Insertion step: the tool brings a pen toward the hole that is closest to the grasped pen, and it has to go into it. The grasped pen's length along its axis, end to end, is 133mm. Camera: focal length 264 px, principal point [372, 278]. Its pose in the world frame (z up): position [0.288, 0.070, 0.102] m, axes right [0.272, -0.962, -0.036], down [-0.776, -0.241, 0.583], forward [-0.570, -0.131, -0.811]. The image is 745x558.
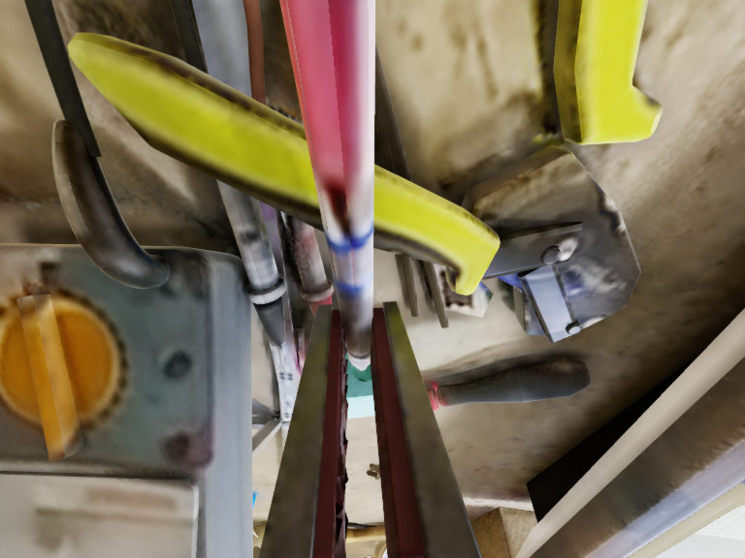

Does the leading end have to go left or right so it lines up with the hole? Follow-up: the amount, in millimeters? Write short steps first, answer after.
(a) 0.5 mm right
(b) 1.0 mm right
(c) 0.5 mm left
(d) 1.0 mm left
Leading end at [361, 368], hole at [364, 368]
Gap along the axis ≈ 5.9 mm
Pushed straight in, it lands at [360, 373]
Its miss has a component of 2.8 px left
Scale that way ≈ 2.76 px/mm
Offset = 2.8 / 2.76 = 1.0 mm
Answer: b
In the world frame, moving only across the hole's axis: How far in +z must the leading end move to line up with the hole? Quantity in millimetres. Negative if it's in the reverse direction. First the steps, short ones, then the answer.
Move right ≈ 1.0 mm, along [0.11, -0.98, 0.13]
Move away from the camera ≈ 2.0 mm, along [0.34, -0.09, -0.94]
z: 1.0 × 0.13 + 2.0 × -0.94 = -1.8 mm
Answer: -1.8
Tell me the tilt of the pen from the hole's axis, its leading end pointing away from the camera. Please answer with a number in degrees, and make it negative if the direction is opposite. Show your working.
If it were straight, the pen would be seen about 17° from end-on
It's seen about 18° from end-on
Its rear end leans 18 - 17 = 1° away from the camera, so its leading end points towards the camera
Answer: -1
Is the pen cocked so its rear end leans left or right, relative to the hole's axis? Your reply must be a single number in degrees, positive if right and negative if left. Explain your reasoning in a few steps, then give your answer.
Leading end at [361, 368]
50 mm back along its center line: [354, 282]
If it were straight, that would be at [378, 289]
The difference has a component of 25.6 px left
At about 5.25 px/mm, that's 25.6 / 5.25 = 4.9 mm
Its rear end leans asin(4.9 / 50) = 6° that way, so its leading end points right
Answer: -6
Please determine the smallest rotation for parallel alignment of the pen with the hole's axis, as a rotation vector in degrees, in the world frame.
[2, -1, -5]
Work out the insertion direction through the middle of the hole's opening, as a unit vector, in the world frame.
[-0.93, -0.15, -0.32]
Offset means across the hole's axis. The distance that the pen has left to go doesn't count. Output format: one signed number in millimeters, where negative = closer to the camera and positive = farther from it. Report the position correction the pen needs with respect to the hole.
2.0
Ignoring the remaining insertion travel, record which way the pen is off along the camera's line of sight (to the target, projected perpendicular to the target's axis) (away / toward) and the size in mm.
Toward, 2.0 mm
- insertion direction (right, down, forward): [-0.10, 0.57, 0.81]
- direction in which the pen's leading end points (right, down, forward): [0.00, 0.60, 0.80]
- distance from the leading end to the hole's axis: 2.2 mm
